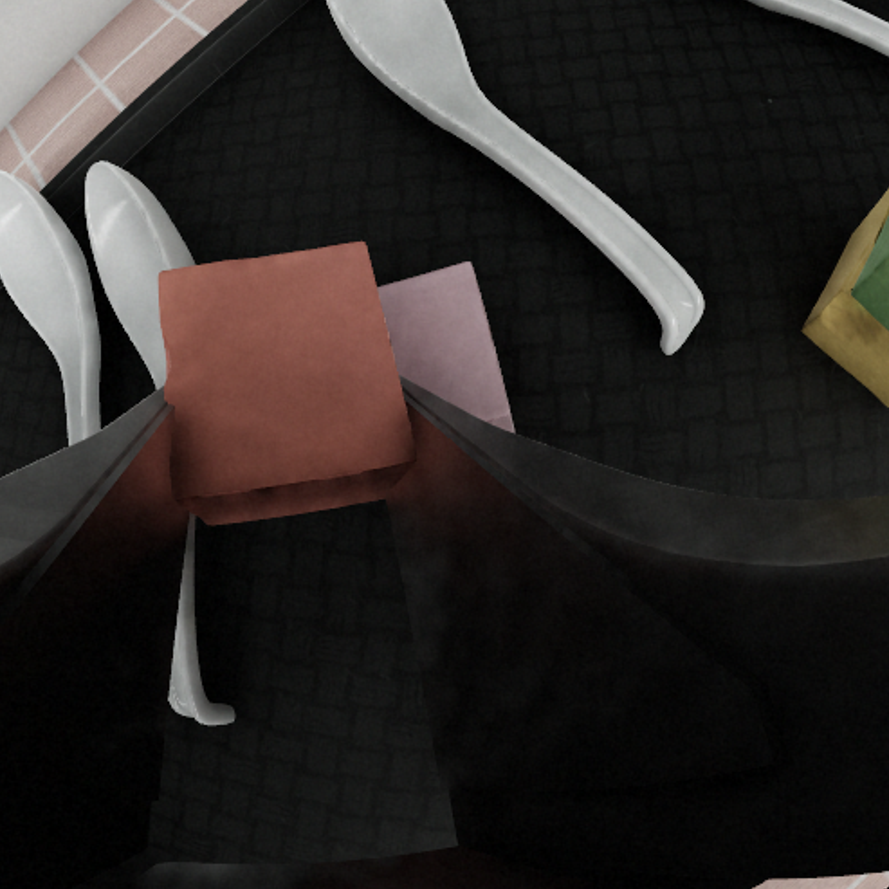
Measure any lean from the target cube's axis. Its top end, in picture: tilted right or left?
right

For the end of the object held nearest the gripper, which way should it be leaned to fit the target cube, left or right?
left

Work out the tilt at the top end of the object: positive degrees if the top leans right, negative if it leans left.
+20°

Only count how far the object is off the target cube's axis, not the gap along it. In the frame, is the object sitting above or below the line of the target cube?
Below

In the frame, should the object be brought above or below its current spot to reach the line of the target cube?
Above

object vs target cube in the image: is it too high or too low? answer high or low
low

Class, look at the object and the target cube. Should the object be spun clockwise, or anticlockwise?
clockwise

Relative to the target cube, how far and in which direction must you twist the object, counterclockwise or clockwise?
Twist it 2° clockwise.

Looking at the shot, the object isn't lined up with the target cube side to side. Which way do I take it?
Right

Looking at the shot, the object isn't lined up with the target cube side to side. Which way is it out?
Left

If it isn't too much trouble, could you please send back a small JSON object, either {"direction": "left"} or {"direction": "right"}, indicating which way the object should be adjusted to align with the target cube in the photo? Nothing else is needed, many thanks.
{"direction": "right"}

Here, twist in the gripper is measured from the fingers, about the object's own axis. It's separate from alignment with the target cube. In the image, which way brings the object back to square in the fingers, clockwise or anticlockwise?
clockwise

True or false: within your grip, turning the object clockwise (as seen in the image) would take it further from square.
False

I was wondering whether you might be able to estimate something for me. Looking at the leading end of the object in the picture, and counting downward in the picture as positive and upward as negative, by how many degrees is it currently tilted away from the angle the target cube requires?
+5°
